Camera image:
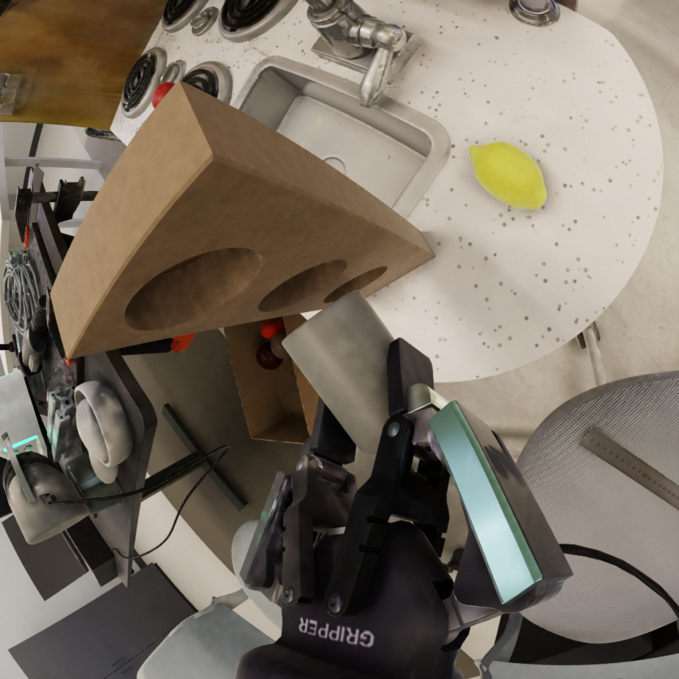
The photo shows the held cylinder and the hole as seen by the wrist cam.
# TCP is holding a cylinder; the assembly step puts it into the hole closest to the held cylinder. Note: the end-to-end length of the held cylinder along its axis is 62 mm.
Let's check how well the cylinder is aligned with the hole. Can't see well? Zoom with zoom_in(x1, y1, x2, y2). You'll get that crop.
zoom_in(220, 220, 470, 470)
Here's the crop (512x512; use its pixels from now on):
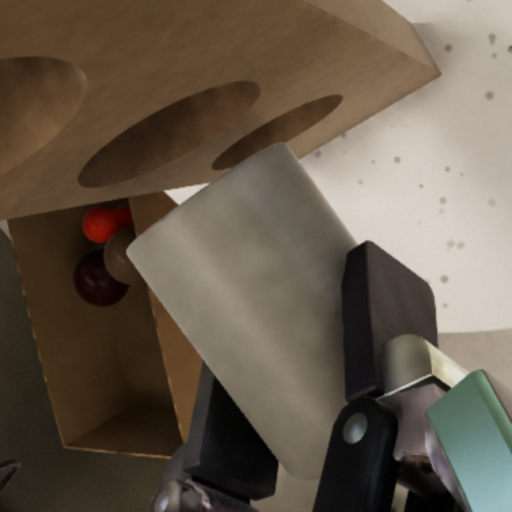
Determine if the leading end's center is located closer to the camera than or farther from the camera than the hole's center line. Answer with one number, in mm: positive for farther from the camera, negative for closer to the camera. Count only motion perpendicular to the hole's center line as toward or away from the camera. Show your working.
Leading end at (203, 195), hole at (170, 137)
Gap along the axis ≈ 13.6 mm
Pushed straight in, it lands at (175, 142)
Its miss has a component of 6.5 px farther from the camera
Scale that way ≈ 1.08 px/mm
Offset = 6.5 / 1.08 = 6.0 mm
Answer: 6.0
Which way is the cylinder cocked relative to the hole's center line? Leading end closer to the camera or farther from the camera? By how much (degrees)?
4° closer
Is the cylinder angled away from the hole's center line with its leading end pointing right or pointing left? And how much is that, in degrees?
8° left
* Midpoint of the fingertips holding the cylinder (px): (318, 312)
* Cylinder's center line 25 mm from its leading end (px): (270, 288)
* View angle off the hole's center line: 76°
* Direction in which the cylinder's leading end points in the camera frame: [-0.58, -0.81, -0.01]
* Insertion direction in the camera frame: [-0.47, -0.88, 0.06]
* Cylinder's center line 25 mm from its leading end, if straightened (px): (256, 296)
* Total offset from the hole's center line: 6.0 mm
